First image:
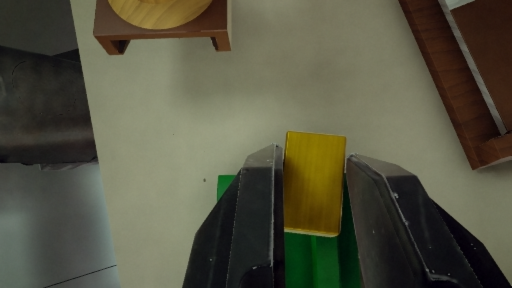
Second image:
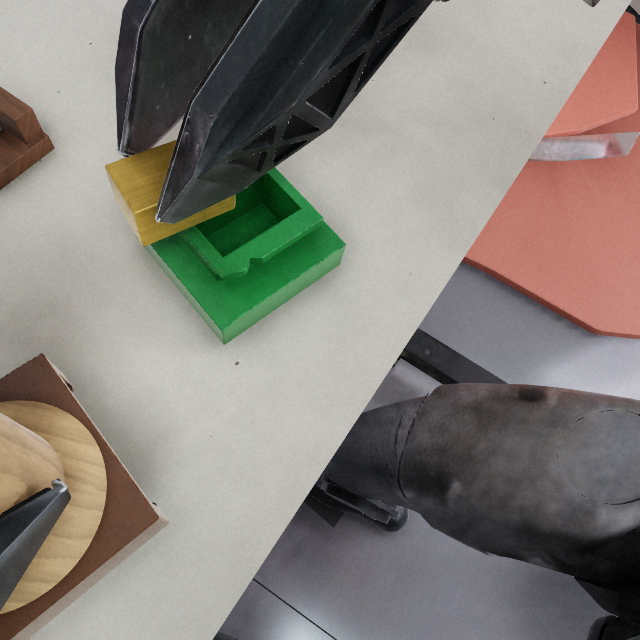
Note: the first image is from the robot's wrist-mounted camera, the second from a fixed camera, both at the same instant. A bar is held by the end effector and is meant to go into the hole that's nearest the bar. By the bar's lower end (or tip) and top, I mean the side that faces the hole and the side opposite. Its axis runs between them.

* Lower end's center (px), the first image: [309, 188]
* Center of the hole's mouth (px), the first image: [287, 247]
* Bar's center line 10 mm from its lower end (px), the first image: [311, 183]
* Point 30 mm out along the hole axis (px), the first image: [290, 244]
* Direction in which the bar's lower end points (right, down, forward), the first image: [0.07, 0.25, 0.97]
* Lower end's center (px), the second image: [177, 205]
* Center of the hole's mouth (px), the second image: [244, 211]
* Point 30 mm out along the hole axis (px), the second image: [242, 132]
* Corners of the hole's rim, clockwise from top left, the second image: [184, 213], [263, 168], [302, 208], [222, 258]
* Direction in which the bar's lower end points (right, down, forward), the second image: [-0.15, 0.41, 0.90]
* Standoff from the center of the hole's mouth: 8 mm
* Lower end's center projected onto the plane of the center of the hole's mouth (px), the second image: [180, 223]
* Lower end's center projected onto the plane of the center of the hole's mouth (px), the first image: [307, 192]

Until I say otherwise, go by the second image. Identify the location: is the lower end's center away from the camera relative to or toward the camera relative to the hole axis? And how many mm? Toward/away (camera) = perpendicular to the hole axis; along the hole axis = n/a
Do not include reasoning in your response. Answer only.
Toward, 3 mm

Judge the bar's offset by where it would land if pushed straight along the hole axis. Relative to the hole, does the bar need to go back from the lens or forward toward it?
Back from the lens, 3 mm.

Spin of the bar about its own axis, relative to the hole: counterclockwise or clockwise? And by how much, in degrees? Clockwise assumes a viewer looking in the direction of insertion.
Clockwise, 8°

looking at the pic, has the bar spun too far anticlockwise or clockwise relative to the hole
clockwise
